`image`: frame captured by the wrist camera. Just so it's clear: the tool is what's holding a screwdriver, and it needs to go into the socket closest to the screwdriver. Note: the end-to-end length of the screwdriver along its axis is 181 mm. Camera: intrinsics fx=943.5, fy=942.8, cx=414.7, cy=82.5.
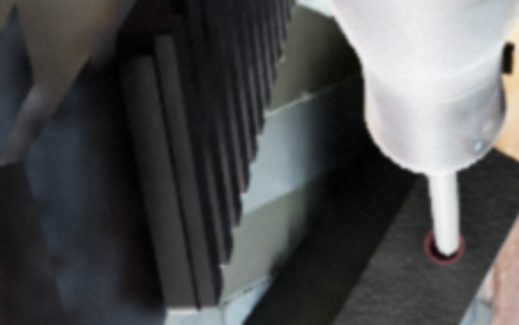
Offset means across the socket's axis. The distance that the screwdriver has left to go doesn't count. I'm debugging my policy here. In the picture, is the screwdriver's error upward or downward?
Downward
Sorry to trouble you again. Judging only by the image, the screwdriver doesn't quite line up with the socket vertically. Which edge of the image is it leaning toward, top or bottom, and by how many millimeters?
Bottom, 2 mm
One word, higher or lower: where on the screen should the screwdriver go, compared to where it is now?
higher
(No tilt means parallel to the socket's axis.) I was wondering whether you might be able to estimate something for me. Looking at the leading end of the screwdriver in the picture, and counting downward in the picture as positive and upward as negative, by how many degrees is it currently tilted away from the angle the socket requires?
+8°
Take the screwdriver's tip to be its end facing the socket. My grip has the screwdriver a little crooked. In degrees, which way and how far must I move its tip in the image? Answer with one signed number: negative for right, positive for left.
3°
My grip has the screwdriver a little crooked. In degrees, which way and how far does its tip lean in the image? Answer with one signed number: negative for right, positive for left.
-3°
